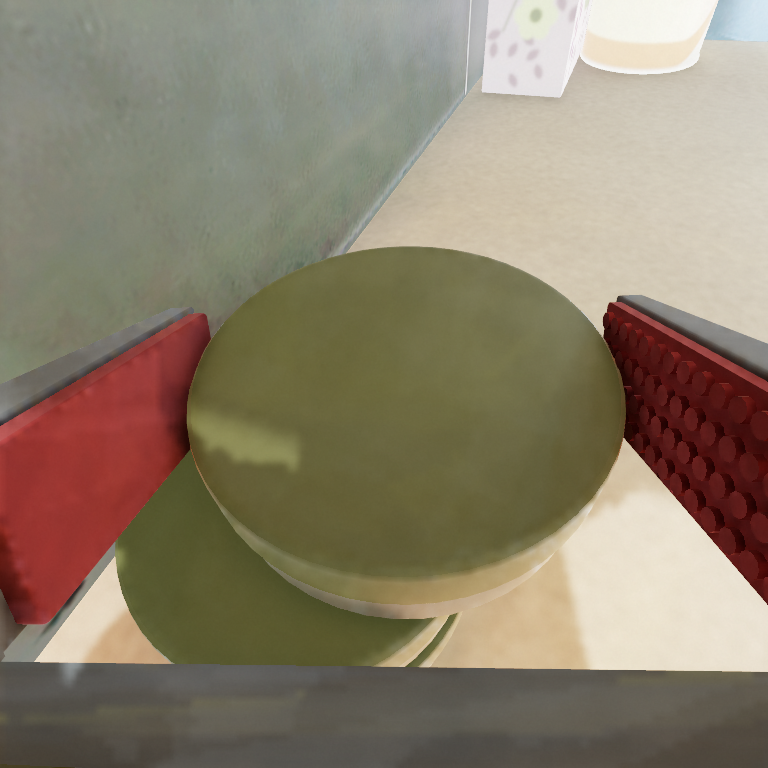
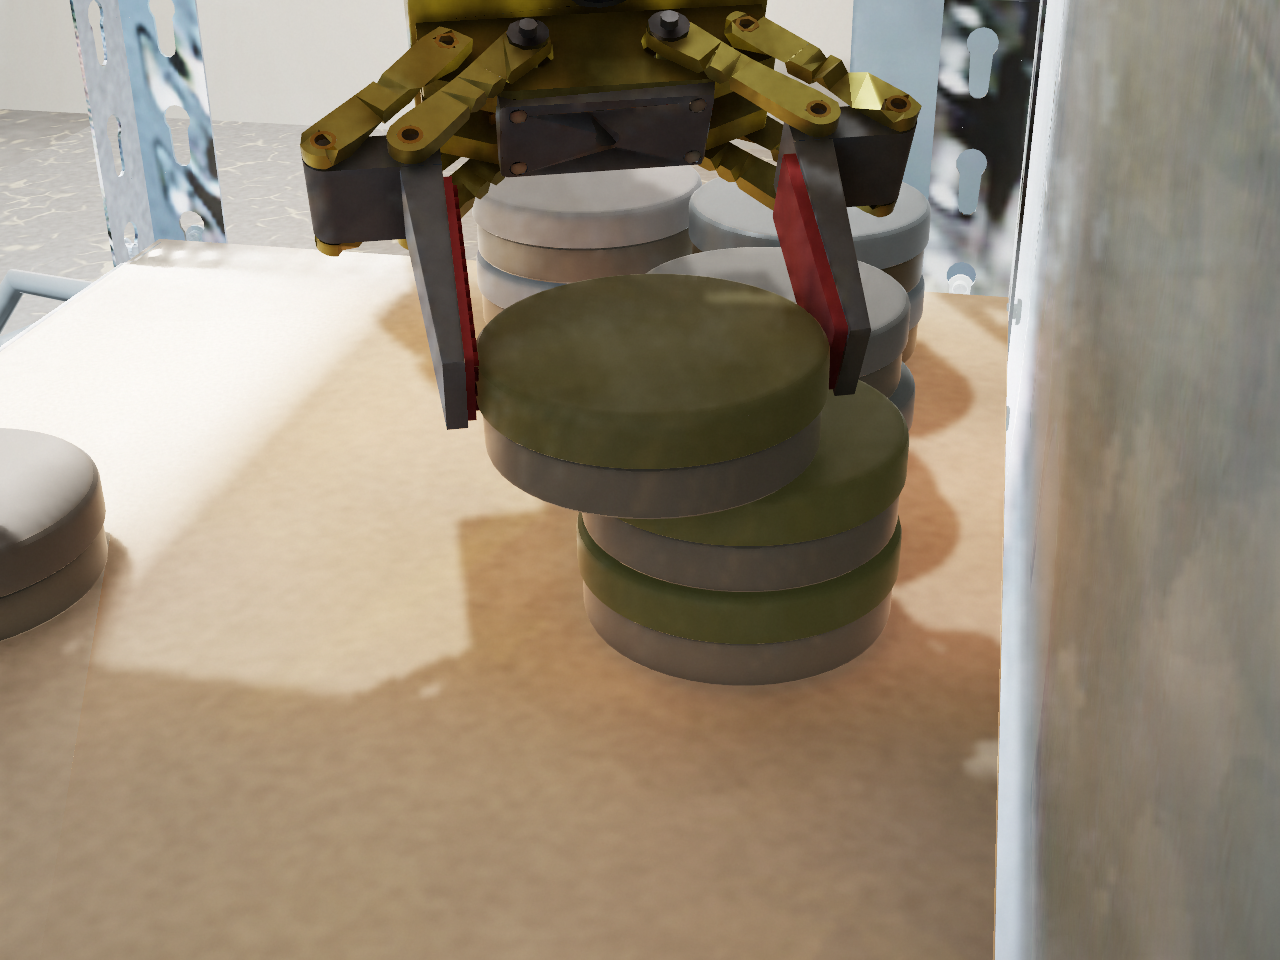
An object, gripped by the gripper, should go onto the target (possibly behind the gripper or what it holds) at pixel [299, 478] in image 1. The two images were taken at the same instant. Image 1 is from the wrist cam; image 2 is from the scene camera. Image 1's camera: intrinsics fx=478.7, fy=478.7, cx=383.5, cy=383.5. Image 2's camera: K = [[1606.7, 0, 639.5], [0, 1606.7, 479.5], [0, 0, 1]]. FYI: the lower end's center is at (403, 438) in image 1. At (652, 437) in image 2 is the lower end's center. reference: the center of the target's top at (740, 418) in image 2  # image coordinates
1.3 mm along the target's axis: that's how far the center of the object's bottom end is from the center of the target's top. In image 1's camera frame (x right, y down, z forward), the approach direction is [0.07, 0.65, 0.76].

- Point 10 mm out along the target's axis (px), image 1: (289, 453)
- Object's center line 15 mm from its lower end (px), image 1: (402, 395)
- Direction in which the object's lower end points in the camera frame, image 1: [0.05, 0.67, 0.74]
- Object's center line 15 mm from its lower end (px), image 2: (651, 378)
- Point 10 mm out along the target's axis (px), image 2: (741, 380)
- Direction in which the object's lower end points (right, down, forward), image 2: [0.02, 0.87, 0.49]
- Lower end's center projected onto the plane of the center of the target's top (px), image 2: (652, 442)
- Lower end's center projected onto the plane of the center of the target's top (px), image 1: (403, 442)
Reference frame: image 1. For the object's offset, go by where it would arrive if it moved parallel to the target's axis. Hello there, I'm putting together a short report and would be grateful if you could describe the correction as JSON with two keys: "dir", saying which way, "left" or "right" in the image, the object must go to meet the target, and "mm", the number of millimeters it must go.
{"dir": "left", "mm": 24.1}
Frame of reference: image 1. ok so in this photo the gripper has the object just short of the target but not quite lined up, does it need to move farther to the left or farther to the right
farther to the left
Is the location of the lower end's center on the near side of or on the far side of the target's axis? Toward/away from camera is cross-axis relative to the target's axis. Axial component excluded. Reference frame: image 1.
Far side
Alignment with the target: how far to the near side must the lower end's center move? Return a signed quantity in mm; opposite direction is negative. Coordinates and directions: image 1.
3.1
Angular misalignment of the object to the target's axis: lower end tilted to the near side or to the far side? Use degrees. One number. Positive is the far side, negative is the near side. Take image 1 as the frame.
-0.8
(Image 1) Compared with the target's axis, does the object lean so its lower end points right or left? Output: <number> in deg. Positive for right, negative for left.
-1.2
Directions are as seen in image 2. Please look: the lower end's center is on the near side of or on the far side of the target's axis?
Near side
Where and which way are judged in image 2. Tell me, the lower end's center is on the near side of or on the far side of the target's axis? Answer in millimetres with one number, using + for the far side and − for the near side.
-13.2
